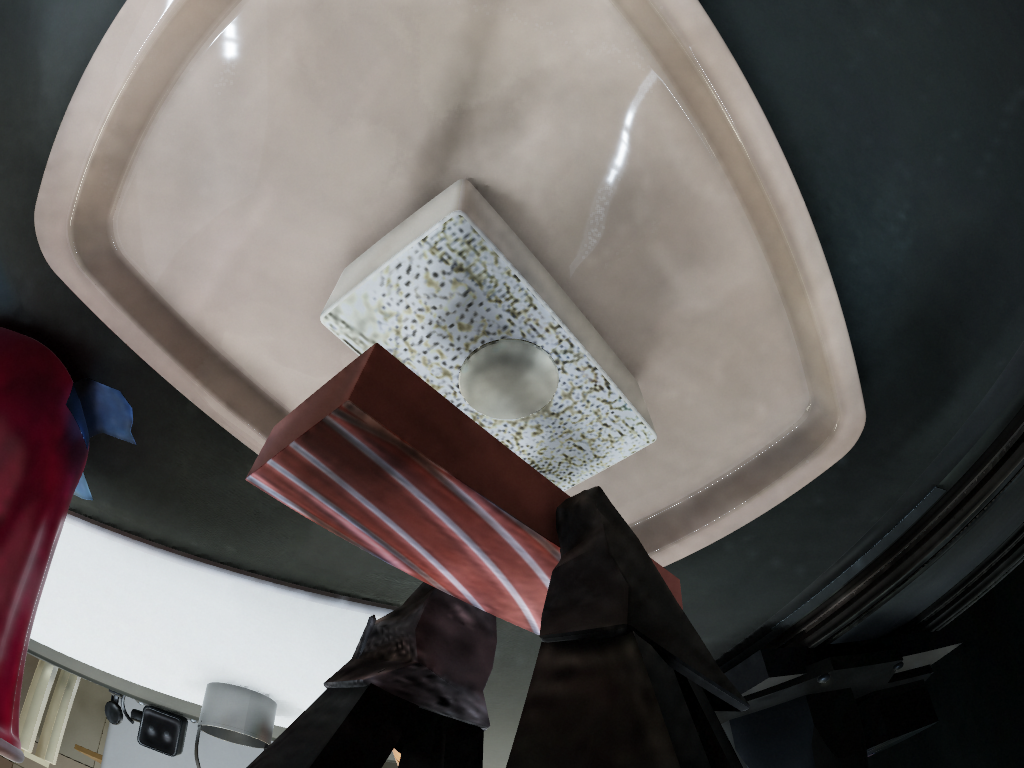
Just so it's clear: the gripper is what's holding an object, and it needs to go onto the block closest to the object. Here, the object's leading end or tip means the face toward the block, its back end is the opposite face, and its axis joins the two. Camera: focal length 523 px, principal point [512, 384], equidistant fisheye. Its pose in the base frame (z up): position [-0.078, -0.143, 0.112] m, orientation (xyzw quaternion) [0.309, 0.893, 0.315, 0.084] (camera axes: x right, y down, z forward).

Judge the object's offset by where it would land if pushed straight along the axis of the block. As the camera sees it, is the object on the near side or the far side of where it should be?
the far side

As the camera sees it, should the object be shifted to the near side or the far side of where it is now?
the near side

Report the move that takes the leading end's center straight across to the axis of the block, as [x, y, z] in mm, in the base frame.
[-1.6, -1.8, 0.0]

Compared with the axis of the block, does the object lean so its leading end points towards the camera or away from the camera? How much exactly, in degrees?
Towards, 5°

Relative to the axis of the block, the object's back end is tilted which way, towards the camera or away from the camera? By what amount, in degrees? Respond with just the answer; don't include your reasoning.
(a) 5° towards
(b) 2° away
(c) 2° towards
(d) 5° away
d

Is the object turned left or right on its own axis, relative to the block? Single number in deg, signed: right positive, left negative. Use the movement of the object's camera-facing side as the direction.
-3

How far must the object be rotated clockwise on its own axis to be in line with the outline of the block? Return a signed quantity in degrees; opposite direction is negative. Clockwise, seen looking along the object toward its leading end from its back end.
3

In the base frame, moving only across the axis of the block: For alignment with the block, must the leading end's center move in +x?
No

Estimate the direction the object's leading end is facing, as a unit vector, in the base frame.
[-0.12, -0.02, -0.99]

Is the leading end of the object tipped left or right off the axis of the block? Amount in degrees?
Right, 5°

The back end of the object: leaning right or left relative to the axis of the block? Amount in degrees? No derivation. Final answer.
Left, 5°

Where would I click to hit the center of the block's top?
[505, 389]

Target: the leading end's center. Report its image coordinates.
[511, 522]

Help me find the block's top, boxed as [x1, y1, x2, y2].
[316, 202, 660, 508]

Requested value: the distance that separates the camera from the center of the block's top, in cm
10.8 cm

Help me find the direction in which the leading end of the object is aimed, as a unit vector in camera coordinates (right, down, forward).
[0.04, -0.68, 0.73]

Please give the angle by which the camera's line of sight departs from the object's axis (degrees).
58°

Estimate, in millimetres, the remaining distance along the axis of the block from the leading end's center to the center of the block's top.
32.2 mm

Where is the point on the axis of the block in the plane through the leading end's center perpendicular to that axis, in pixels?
[513, 513]

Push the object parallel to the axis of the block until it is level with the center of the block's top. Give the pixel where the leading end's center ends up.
[504, 398]
